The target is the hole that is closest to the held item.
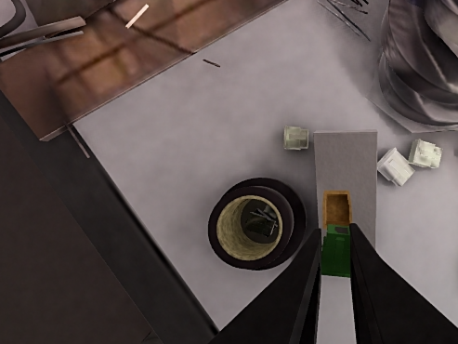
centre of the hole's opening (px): [337, 210]
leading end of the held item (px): [337, 244]
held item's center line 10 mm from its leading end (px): [337, 257]
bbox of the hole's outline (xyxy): [325, 193, 349, 226]
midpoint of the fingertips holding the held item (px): [335, 236]
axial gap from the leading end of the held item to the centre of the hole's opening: 35.9 mm
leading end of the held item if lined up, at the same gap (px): [330, 243]
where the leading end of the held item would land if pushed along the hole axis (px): [342, 210]
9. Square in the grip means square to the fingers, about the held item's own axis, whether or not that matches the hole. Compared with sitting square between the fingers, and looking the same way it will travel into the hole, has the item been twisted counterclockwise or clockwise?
clockwise
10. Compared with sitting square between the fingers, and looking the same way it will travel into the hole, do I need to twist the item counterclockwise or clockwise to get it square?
counterclockwise
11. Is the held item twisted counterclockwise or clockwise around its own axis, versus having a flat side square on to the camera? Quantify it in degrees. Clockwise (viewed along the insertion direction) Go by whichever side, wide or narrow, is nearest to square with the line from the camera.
8.2 degrees clockwise
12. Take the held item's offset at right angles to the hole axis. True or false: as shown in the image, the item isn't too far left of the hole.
True
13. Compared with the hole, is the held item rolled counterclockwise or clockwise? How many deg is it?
9.0 degrees clockwise
